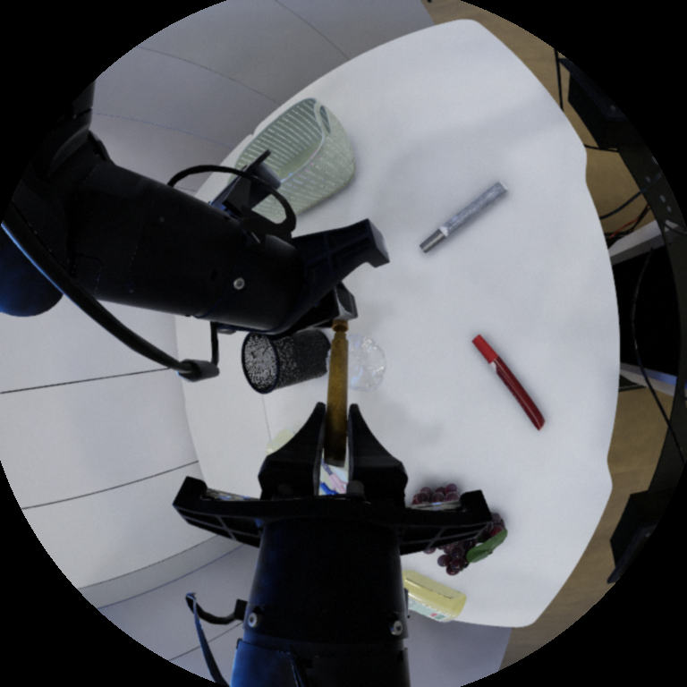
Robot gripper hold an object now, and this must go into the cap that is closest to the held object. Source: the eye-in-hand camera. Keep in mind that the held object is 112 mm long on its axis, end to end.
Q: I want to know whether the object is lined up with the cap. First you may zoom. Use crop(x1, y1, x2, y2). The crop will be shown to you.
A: crop(290, 300, 390, 400)
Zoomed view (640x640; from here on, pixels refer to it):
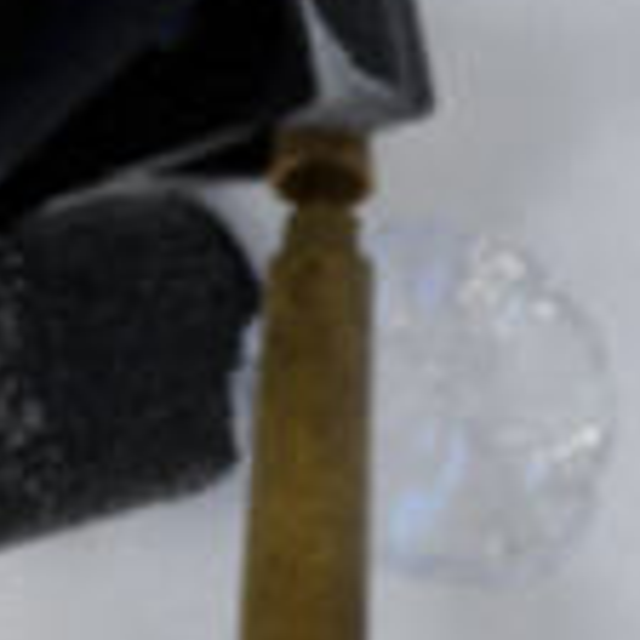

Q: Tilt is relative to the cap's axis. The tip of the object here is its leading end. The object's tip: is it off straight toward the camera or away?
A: Away, by 10°.
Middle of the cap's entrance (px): (321, 185)
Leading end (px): (324, 199)
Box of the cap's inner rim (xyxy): [278, 160, 364, 208]
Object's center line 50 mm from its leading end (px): (308, 525)
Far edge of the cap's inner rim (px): (320, 208)
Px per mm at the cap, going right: 7.5
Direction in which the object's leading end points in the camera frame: [0.03, -0.77, 0.64]
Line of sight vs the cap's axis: 57 degrees
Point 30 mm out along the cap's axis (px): (312, 386)
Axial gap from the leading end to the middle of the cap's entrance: 0.25 cm
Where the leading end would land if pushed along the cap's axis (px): (325, 183)
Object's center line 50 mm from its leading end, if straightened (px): (309, 556)
